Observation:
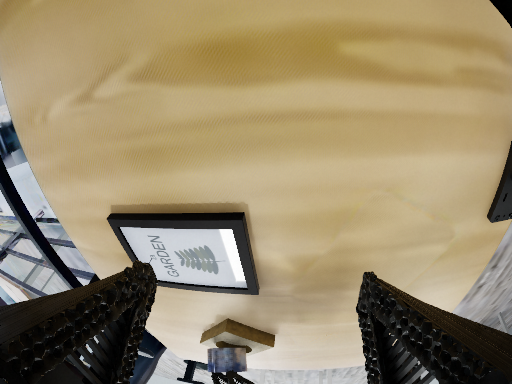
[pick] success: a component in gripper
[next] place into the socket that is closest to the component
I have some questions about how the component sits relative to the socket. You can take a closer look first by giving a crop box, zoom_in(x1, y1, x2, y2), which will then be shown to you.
zoom_in(170, 284, 270, 384)
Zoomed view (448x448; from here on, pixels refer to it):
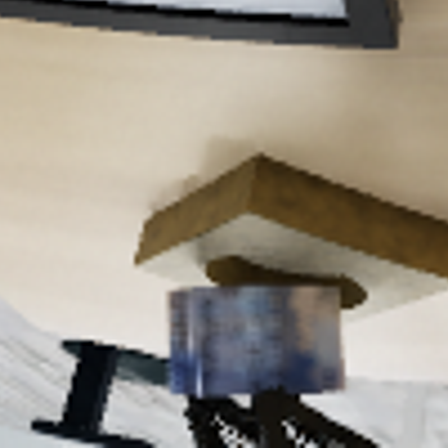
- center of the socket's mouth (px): [284, 285]
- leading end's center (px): [253, 291]
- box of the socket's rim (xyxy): [203, 255, 367, 311]
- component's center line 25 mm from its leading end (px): [255, 340]
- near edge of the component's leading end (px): [258, 285]
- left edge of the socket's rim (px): [203, 268]
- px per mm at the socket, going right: 2.0
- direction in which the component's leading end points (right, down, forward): [-0.08, -0.74, 0.67]
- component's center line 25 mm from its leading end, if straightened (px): [243, 337]

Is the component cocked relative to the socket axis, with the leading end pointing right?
no

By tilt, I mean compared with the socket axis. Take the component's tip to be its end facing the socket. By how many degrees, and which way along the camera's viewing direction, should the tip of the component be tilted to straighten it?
13° away from the camera

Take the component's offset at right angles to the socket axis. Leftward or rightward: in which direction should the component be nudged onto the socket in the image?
Rightward
